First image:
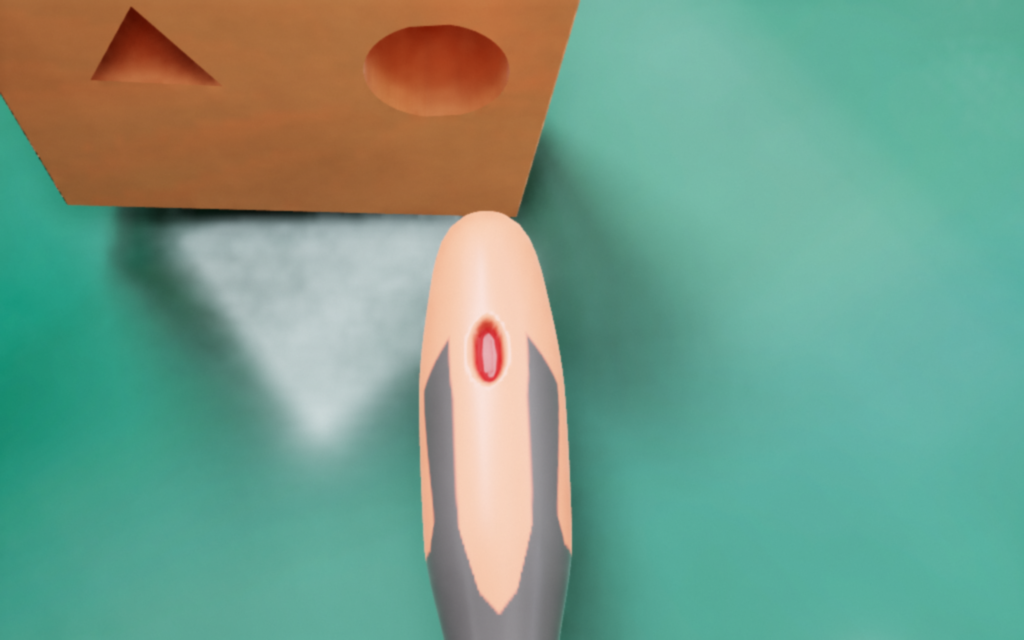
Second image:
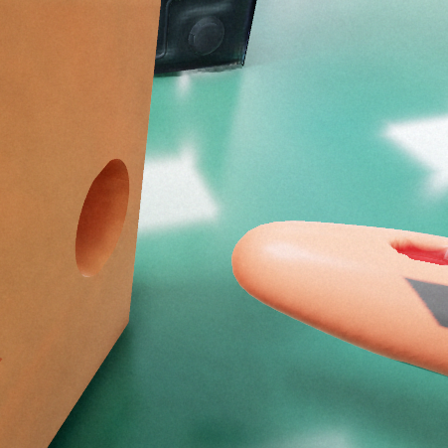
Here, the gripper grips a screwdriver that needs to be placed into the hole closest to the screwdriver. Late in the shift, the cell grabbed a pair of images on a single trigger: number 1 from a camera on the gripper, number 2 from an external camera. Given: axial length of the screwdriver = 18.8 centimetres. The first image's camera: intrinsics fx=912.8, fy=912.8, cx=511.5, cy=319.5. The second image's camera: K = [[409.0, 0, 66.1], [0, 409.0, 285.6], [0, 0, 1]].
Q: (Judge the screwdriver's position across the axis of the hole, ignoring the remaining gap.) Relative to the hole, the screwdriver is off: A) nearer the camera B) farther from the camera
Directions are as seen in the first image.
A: B

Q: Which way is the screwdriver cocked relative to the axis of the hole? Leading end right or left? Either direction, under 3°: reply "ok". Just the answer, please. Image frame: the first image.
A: ok

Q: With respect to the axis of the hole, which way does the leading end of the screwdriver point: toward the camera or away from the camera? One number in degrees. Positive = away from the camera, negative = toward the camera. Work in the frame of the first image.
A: 0
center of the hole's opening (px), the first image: [437, 73]
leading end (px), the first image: [484, 216]
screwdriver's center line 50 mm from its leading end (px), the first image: [496, 488]
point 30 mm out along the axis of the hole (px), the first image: [439, 213]
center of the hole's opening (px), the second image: [104, 220]
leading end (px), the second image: [233, 251]
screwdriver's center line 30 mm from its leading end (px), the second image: [393, 293]
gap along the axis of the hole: 28 mm
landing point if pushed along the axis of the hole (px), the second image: [119, 220]
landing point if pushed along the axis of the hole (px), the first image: [479, 91]

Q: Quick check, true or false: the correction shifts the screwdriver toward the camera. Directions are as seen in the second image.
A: True
